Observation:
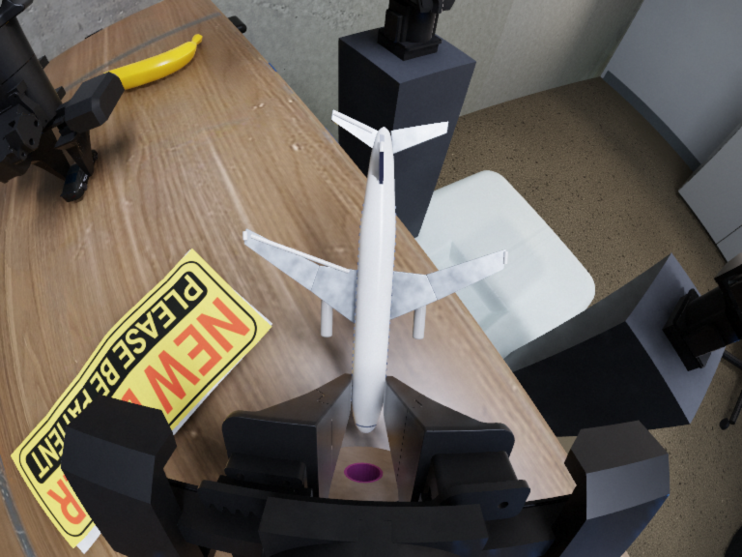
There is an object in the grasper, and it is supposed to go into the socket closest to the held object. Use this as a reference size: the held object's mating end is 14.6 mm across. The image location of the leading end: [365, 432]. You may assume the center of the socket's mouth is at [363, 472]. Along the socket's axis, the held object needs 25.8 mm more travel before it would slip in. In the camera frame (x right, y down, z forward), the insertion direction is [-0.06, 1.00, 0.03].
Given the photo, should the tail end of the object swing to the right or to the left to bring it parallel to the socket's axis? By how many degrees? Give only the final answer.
0.5° right
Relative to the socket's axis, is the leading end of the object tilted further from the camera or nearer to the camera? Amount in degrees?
3.4° further
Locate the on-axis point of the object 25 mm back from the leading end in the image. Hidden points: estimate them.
[367, 386]
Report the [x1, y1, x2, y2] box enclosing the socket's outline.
[346, 463, 380, 481]
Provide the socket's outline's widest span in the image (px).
34
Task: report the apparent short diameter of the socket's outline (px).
17
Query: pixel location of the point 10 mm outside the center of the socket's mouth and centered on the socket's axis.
[364, 456]
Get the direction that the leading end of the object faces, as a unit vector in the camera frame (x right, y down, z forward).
[-0.05, 0.99, 0.09]
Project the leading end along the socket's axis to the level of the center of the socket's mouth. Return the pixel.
[362, 475]
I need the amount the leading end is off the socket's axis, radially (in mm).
2.8
